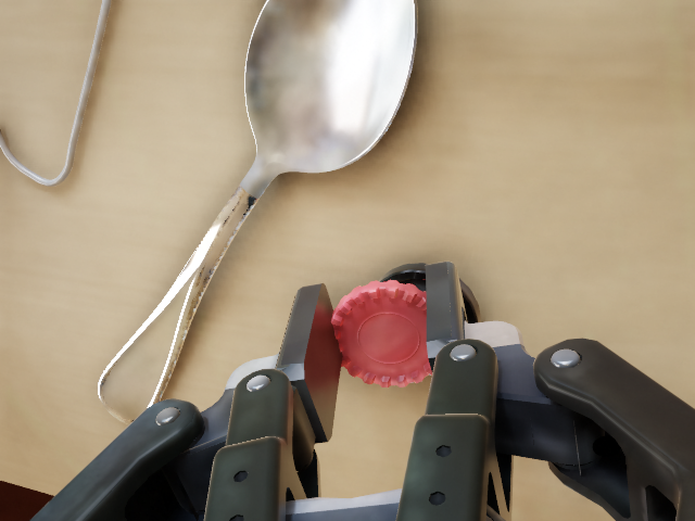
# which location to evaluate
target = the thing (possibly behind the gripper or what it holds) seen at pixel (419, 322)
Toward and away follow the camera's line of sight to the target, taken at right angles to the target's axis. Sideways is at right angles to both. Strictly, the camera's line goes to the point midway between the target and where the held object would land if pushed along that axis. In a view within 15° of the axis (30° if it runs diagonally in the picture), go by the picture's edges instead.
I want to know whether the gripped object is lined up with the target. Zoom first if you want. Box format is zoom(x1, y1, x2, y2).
zoom(250, 190, 500, 440)
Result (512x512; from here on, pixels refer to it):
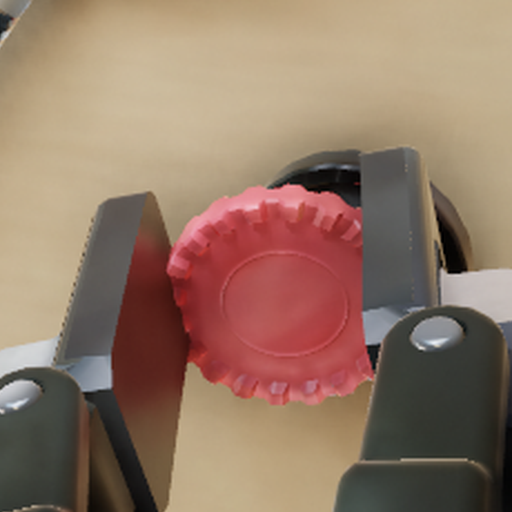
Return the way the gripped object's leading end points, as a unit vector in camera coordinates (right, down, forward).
[0.11, -0.48, 0.87]
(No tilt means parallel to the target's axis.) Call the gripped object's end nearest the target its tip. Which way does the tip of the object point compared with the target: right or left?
Left
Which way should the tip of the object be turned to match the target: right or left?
Right
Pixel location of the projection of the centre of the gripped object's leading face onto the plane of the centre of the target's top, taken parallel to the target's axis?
(301,258)
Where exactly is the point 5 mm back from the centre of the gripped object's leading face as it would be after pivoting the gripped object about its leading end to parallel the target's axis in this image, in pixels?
(275,306)
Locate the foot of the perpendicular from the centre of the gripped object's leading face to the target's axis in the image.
(334,301)
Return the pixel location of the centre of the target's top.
(348,272)
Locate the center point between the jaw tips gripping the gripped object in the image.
(273,237)
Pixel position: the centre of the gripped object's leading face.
(286,286)
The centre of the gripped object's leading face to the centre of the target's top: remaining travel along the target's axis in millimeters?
8 mm
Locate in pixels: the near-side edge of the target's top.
(397,180)
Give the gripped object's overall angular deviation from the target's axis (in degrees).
13°
